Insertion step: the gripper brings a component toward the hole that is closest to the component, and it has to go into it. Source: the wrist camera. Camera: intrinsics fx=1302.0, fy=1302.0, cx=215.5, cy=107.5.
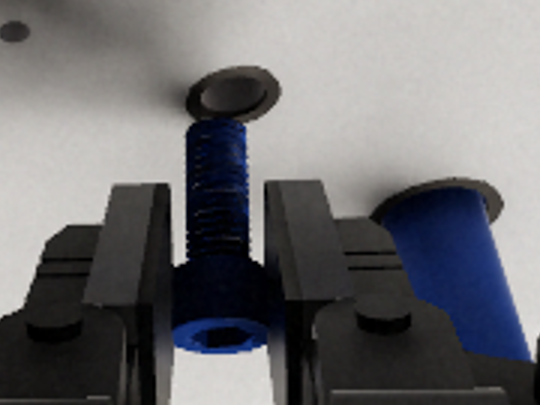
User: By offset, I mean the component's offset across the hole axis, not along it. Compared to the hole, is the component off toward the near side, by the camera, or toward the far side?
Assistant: Toward the far side, 1.3 mm.
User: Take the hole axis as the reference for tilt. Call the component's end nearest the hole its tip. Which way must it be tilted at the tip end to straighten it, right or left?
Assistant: left
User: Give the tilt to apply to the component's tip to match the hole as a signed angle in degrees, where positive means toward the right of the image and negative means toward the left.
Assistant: -8°
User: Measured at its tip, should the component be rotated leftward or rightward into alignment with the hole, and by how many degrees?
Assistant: Leftward, 8°
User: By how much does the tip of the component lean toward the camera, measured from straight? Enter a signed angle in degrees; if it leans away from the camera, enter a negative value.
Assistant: 5°
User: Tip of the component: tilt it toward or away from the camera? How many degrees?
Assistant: Away, 5°
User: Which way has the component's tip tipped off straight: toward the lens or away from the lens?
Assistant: Toward the lens, by 5°.
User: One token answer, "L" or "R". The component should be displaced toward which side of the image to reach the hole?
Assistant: R
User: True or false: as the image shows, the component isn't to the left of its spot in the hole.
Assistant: False
